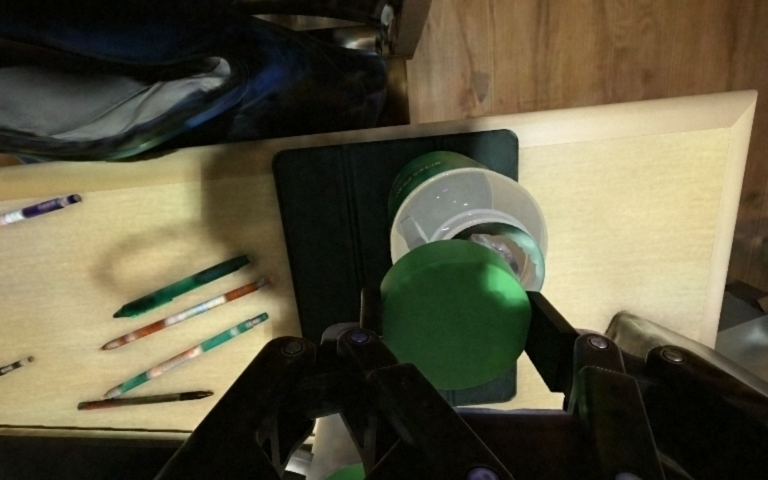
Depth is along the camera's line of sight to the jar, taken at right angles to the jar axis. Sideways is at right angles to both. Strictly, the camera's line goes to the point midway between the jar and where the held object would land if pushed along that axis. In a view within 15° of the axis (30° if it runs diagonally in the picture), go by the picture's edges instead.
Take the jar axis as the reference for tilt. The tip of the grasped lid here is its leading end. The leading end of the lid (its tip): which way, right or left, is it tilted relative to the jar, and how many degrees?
Right, 2°
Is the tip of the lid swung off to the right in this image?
Yes.
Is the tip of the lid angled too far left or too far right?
Too far right
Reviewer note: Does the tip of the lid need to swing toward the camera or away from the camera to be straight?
The tip needs to swing 4° away from the camera.
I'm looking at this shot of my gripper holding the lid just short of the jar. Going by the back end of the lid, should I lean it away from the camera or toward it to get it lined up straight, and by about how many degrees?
Toward the camera, 4°
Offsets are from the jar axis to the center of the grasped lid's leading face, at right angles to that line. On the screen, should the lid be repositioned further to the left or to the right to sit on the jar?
It should be repositioned further to the right.
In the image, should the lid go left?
No
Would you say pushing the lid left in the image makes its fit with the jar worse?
Yes
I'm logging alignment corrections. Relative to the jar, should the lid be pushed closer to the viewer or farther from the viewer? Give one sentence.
It should be pushed closer to the viewer.
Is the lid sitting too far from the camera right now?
Yes
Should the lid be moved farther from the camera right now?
No
